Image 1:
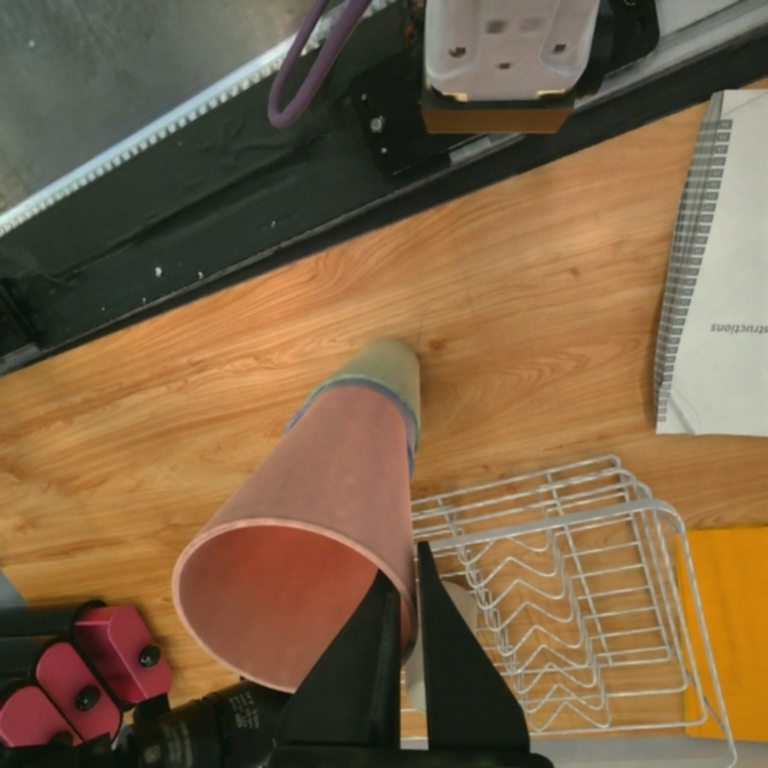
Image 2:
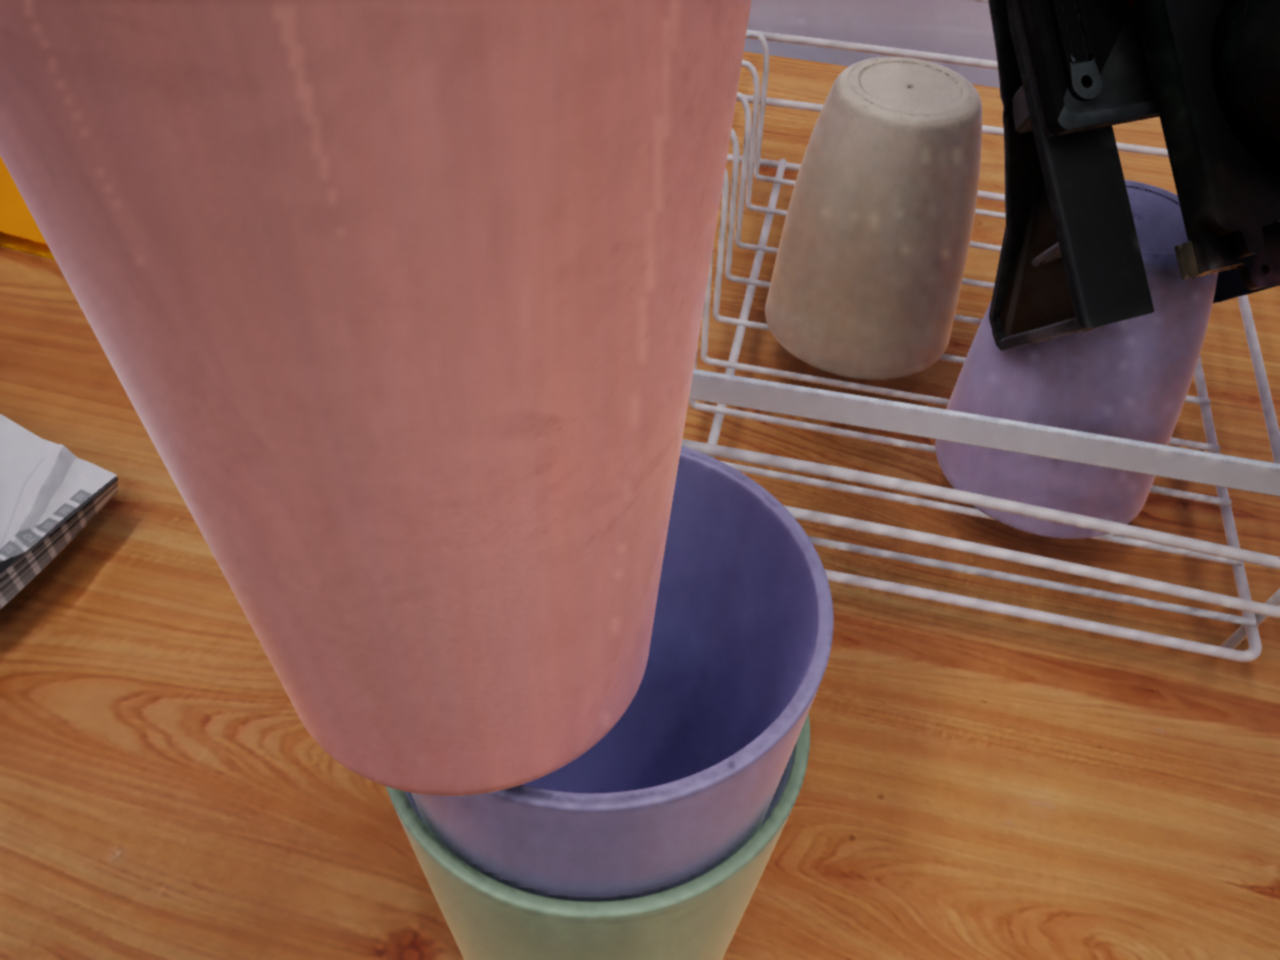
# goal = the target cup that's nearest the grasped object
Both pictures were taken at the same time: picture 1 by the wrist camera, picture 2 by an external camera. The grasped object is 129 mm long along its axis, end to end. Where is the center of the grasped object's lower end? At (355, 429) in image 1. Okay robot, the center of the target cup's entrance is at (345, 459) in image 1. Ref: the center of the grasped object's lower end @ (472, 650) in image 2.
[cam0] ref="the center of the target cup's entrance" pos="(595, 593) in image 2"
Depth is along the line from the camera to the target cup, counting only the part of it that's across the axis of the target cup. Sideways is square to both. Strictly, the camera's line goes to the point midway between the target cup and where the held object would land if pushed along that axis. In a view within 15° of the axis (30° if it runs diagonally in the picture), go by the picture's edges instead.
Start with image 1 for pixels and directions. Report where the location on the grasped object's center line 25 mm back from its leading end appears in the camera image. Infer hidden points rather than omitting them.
(348, 452)

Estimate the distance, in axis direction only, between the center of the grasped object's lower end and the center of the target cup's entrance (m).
0.0029

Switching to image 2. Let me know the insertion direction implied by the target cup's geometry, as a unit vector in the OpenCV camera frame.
[-0.03, 0.71, 0.70]

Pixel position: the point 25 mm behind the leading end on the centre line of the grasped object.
(456, 547)

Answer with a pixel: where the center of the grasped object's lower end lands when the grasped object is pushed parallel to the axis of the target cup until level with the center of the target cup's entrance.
(473, 660)

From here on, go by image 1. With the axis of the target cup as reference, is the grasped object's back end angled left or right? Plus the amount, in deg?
4 degrees right

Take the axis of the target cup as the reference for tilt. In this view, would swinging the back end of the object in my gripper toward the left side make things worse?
No

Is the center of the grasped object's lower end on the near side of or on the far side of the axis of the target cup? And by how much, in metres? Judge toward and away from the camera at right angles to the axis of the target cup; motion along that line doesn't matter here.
0.0259 m to the near side

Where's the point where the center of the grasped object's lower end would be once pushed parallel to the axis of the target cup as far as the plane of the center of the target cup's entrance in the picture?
(357, 427)

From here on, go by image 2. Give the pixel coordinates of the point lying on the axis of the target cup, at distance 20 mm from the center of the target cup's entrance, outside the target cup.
(595, 518)

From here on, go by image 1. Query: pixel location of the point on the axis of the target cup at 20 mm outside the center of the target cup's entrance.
(337, 478)

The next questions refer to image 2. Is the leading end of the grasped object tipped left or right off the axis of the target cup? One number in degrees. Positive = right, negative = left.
2

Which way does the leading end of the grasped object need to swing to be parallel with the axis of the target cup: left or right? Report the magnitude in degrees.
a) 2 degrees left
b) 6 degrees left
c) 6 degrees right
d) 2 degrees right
a

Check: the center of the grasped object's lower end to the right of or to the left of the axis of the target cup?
Left
